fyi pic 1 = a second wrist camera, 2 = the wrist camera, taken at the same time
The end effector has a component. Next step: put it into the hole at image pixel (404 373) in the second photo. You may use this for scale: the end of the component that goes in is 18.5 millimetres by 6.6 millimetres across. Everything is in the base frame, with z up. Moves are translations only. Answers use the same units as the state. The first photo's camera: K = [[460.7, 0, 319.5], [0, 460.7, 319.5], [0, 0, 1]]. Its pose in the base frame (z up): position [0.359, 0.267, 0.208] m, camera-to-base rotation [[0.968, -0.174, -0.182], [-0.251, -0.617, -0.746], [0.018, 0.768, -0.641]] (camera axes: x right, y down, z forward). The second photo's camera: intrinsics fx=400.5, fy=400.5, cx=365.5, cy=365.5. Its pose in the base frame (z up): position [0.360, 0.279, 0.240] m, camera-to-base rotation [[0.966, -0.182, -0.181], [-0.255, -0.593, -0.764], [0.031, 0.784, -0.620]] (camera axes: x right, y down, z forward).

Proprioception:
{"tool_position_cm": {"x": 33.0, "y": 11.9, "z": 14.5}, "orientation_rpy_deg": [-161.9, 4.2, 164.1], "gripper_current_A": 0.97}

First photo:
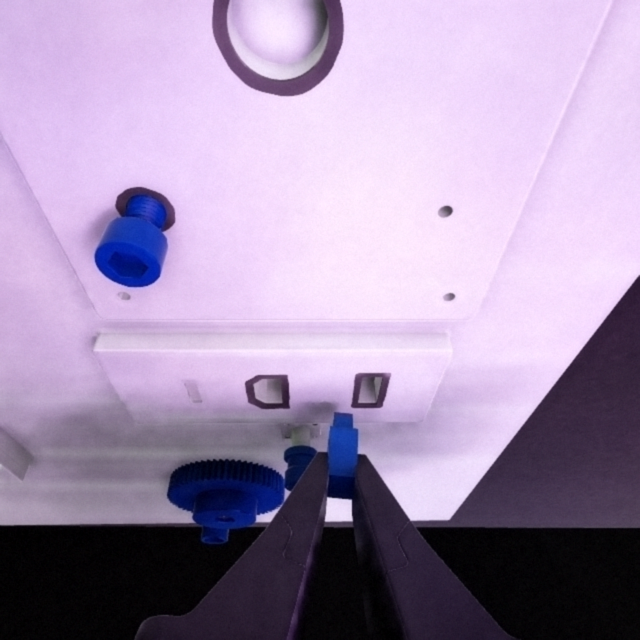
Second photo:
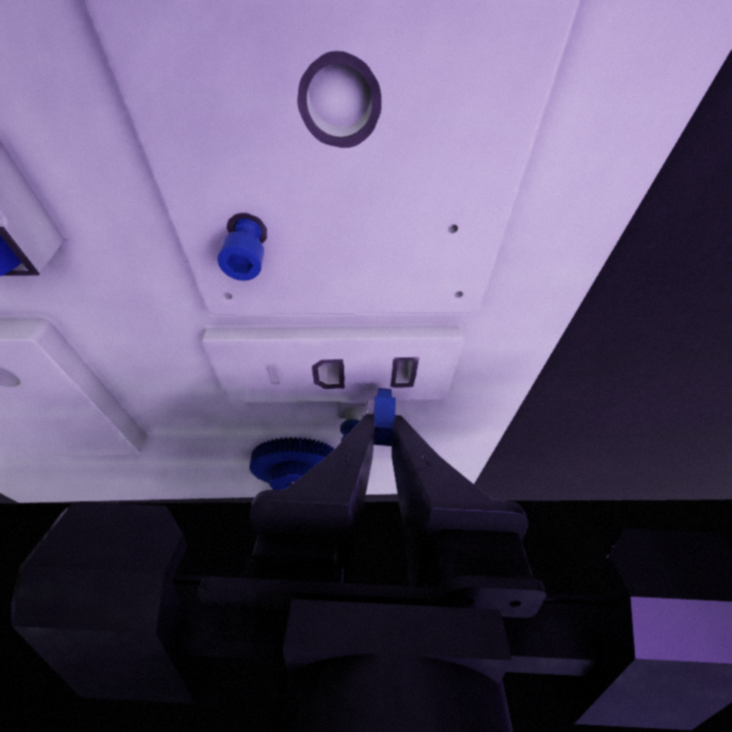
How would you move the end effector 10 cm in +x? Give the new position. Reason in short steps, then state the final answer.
Now at {"x": 33.0, "y": 11.9, "z": 14.5}
Move by {"x": 10.0, "y": 0.0, "z": 0.0}
x: 33.0 + 10.0 = 43.0
y: 11.9 + 0.0 = 11.9
z: 14.5 + 0.0 = 14.5
Answer: {"x": 43.0, "y": 11.9, "z": 14.5}

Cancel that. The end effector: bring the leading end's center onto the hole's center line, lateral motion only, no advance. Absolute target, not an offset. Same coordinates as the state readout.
{"x": 34.3, "y": 12.6, "z": 14.5}
